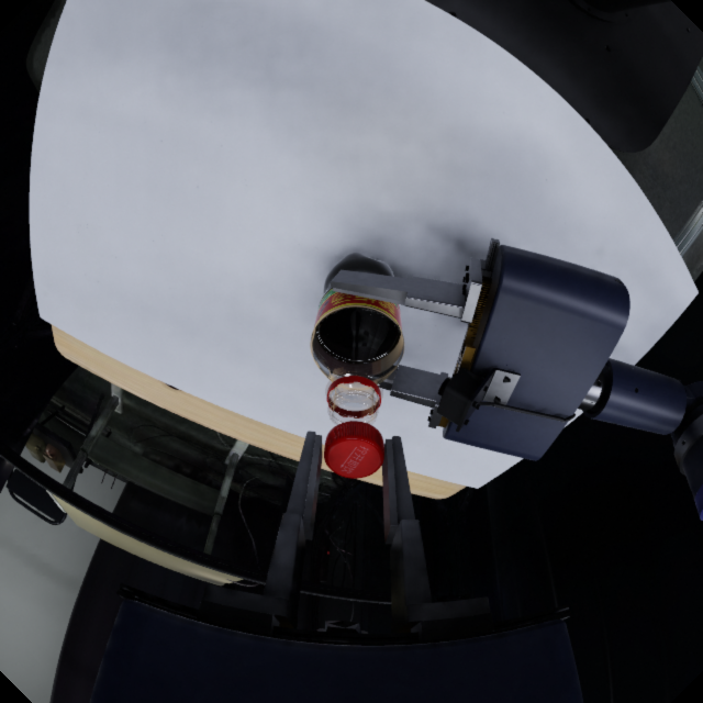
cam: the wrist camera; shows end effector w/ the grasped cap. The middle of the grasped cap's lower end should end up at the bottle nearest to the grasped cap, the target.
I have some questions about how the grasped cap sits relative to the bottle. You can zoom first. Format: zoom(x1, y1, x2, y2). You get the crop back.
zoom(310, 380, 430, 500)
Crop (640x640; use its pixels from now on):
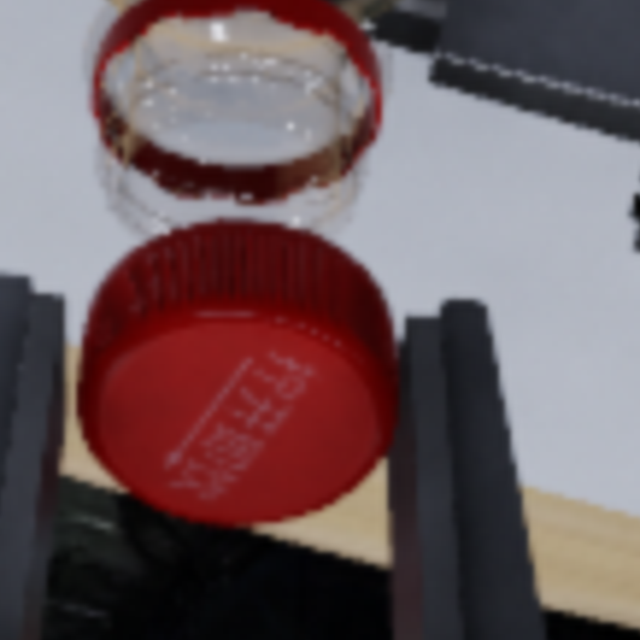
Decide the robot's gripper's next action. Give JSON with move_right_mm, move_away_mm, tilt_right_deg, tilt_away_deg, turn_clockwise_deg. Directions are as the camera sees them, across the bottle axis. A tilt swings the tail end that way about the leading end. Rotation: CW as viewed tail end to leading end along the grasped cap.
{"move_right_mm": -1.7, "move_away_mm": -5.7, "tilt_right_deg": -1, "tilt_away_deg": 15, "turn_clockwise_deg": 0}
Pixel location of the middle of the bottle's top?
x=230, y=196
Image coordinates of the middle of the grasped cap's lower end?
x=239, y=338
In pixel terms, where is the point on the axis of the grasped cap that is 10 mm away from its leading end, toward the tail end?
x=237, y=408
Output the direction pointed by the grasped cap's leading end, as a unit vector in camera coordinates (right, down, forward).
[0.03, -0.42, 0.91]
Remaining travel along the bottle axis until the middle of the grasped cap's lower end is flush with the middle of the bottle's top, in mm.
13.1 mm
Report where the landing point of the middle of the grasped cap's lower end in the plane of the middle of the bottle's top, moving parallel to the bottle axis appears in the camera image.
x=245, y=232
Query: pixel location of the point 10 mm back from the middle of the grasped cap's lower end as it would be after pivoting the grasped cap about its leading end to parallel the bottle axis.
x=235, y=425
